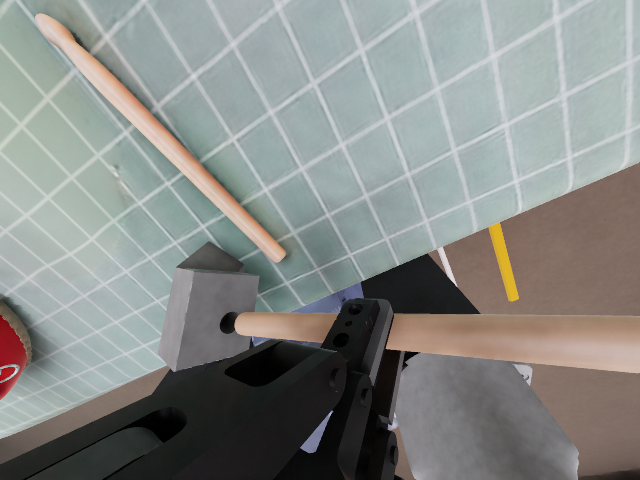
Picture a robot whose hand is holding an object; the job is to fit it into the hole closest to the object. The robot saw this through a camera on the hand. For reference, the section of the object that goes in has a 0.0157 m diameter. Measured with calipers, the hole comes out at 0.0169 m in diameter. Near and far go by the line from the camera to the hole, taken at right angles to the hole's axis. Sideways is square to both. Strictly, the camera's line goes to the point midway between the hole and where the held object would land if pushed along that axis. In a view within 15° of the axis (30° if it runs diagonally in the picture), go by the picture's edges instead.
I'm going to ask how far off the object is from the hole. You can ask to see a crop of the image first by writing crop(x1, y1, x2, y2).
crop(200, 250, 310, 360)
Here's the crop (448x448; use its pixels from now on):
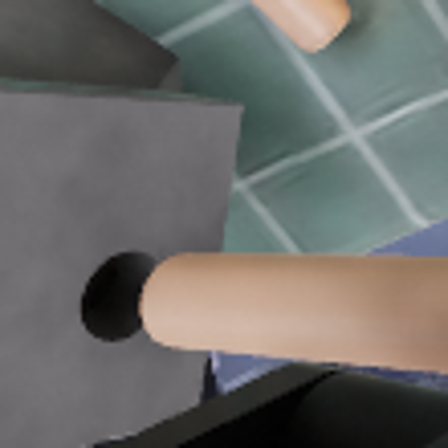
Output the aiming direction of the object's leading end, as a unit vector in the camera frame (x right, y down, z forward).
[-0.84, 0.17, 0.51]
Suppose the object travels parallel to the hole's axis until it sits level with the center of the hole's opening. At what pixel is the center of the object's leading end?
(122, 278)
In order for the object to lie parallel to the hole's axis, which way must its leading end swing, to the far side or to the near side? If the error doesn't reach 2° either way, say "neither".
neither
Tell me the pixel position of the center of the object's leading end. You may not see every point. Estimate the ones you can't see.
(170, 298)
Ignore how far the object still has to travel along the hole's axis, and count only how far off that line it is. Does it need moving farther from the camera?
Yes.
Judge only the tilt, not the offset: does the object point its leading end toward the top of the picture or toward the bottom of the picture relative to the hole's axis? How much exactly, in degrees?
Down, 11.6°
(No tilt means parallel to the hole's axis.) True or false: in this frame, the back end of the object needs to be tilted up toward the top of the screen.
False
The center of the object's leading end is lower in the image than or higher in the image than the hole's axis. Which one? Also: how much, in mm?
Higher, 2.7 mm
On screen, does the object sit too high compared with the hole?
Yes
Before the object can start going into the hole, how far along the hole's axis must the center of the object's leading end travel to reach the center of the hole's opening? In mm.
17.1 mm
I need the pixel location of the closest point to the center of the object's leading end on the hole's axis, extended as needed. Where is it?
(171, 317)
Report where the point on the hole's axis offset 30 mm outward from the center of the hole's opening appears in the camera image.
(212, 335)
